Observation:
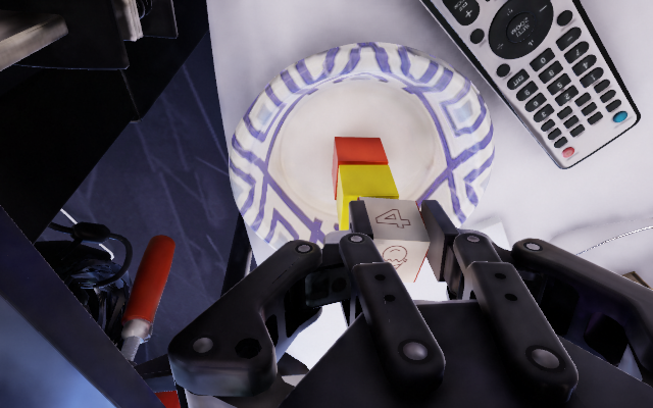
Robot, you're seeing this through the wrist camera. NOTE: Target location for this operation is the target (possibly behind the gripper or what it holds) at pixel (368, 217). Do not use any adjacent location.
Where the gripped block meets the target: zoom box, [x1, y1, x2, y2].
[300, 130, 450, 280]
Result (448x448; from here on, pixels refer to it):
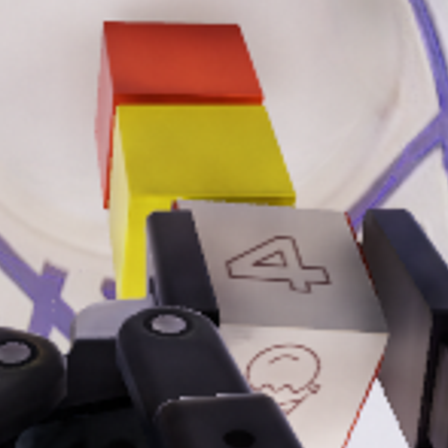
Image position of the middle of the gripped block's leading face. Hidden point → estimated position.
(241, 267)
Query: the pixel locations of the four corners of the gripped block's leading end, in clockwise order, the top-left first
(171, 197), (347, 209), (304, 329), (143, 320)
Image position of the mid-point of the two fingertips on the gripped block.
(270, 259)
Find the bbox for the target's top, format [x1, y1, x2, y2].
[120, 195, 298, 319]
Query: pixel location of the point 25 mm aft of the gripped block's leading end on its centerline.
(268, 374)
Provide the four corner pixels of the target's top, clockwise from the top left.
(129, 197), (298, 195), (274, 316), (120, 319)
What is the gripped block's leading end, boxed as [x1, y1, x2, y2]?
[143, 197, 347, 329]
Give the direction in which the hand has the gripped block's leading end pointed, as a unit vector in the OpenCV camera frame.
[-0.04, -0.63, 0.78]
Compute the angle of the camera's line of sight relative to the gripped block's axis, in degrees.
43°
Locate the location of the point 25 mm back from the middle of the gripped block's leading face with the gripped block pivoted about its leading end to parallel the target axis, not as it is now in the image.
(269, 375)
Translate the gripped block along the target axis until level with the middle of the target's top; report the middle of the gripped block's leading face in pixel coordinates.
(234, 238)
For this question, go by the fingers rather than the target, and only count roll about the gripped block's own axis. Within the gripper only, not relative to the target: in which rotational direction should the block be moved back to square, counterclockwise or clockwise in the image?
Counterclockwise
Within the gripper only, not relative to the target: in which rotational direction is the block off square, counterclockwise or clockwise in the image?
Clockwise
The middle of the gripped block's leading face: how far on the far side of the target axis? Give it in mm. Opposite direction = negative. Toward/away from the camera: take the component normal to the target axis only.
-3.5
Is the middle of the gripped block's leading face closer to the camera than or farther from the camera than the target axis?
Closer
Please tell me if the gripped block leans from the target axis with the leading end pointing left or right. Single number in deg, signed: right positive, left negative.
0
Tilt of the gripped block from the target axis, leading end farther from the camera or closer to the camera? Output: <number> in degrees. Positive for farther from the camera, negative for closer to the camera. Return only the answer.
1
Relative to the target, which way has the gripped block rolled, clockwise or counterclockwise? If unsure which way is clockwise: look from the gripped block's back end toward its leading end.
Clockwise
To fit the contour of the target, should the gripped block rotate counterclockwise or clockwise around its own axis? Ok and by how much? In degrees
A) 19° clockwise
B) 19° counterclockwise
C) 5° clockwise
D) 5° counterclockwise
D
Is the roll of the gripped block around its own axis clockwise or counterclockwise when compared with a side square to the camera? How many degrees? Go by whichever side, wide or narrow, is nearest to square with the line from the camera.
Clockwise, 23°
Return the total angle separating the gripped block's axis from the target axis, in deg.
1°
